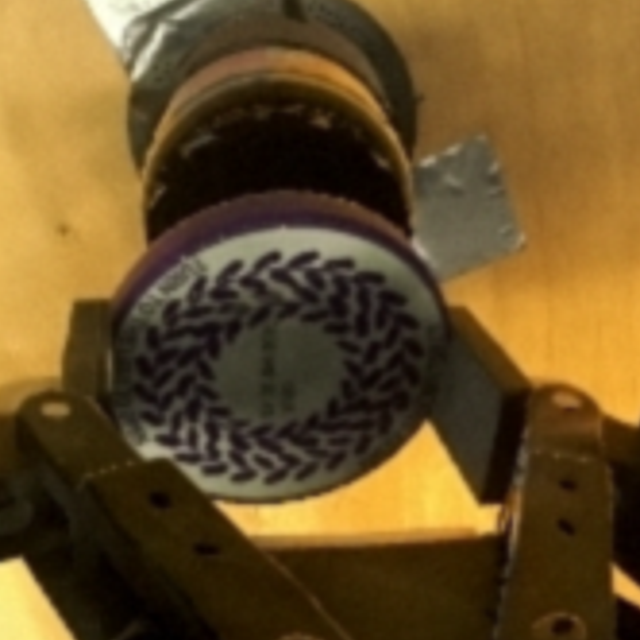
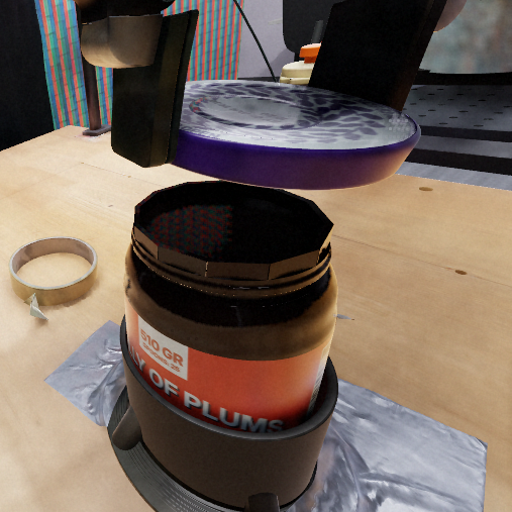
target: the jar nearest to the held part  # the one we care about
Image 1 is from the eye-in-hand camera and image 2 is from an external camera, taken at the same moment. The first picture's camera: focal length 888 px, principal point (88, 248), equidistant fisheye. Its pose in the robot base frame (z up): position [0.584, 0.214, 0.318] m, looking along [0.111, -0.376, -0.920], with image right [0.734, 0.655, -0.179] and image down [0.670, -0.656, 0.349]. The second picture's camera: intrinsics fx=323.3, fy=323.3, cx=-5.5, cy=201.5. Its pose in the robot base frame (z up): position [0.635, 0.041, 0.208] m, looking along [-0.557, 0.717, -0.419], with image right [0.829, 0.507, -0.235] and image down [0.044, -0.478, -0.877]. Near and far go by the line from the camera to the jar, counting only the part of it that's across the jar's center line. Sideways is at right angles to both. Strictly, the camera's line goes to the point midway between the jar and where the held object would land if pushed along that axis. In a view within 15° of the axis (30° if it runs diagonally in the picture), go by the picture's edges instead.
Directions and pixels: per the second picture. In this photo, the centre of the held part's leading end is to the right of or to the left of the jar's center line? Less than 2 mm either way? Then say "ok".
right

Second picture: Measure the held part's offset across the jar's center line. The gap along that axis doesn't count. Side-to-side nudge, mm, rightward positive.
-4 mm

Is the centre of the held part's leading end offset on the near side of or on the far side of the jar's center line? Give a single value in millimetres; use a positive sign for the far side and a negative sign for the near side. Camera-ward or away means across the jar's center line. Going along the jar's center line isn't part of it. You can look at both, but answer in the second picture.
-6

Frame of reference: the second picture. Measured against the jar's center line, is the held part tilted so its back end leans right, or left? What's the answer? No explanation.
right
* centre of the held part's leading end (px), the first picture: (273, 347)
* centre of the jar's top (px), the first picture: (278, 253)
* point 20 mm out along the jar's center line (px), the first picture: (280, 289)
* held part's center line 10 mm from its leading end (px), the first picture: (280, 379)
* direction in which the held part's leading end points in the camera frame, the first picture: [0.03, -0.49, 0.87]
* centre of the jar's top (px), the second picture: (219, 214)
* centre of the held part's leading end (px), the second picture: (240, 137)
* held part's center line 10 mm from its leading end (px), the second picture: (252, 105)
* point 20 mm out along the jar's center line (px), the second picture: (222, 164)
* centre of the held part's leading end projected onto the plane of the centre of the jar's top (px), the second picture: (233, 223)
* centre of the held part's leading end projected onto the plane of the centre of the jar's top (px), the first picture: (271, 283)

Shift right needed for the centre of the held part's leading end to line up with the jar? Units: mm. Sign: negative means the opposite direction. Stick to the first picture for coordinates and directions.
2
